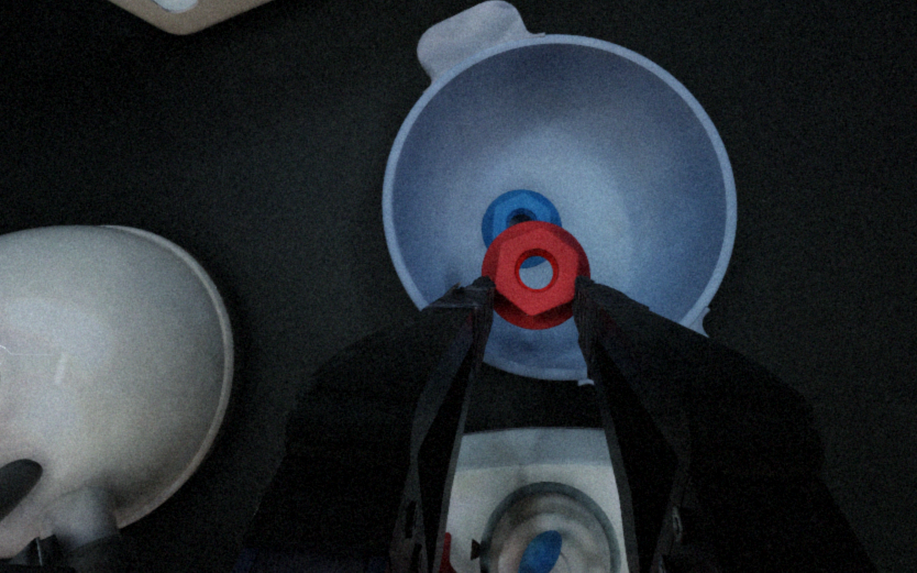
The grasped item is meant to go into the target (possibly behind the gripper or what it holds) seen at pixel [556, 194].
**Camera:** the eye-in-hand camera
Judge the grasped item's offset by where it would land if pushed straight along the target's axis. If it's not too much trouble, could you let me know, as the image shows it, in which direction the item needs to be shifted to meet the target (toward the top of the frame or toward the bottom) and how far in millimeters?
Toward the top of the frame, 27 mm
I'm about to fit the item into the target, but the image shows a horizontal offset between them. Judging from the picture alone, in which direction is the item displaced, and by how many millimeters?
Left, 8 mm.
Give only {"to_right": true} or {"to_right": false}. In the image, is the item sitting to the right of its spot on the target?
{"to_right": false}
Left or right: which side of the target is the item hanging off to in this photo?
left
